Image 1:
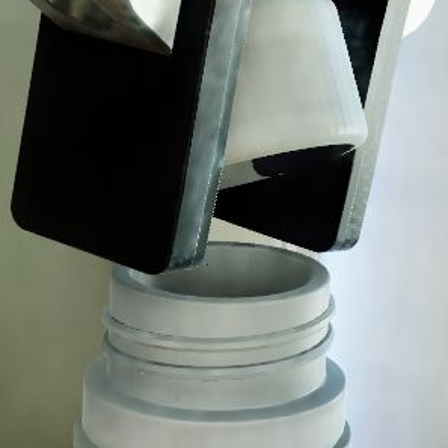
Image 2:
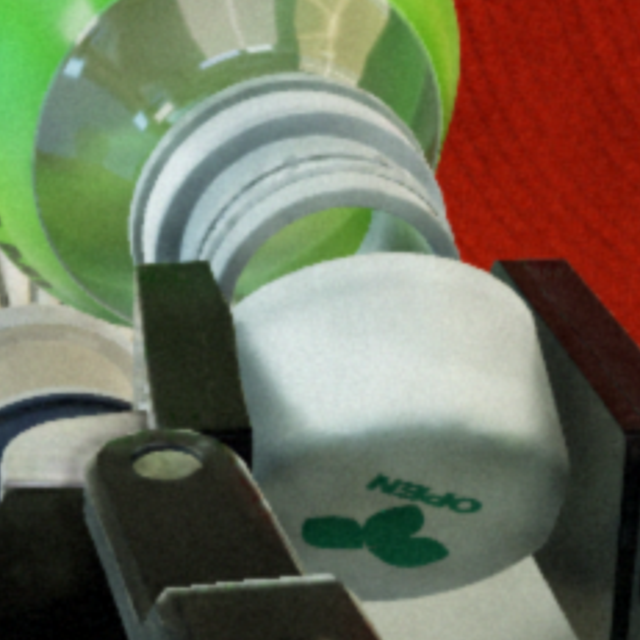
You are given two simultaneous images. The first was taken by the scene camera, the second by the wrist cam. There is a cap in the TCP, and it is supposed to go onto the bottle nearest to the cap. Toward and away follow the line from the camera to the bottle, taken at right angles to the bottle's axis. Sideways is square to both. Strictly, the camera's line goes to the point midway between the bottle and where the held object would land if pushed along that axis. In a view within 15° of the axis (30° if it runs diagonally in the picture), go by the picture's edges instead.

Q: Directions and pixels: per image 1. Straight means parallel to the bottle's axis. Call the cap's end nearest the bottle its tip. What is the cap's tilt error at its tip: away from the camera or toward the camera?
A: The tip is off by 19° toward the camera.
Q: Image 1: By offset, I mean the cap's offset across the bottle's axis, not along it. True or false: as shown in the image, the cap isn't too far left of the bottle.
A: True
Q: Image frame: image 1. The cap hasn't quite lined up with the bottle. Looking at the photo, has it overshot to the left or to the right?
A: It has overshot to the right.
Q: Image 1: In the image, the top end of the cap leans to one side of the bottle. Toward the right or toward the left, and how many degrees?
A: Toward the left, 15°
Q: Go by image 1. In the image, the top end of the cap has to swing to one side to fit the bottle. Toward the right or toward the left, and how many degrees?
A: Toward the right, 15°
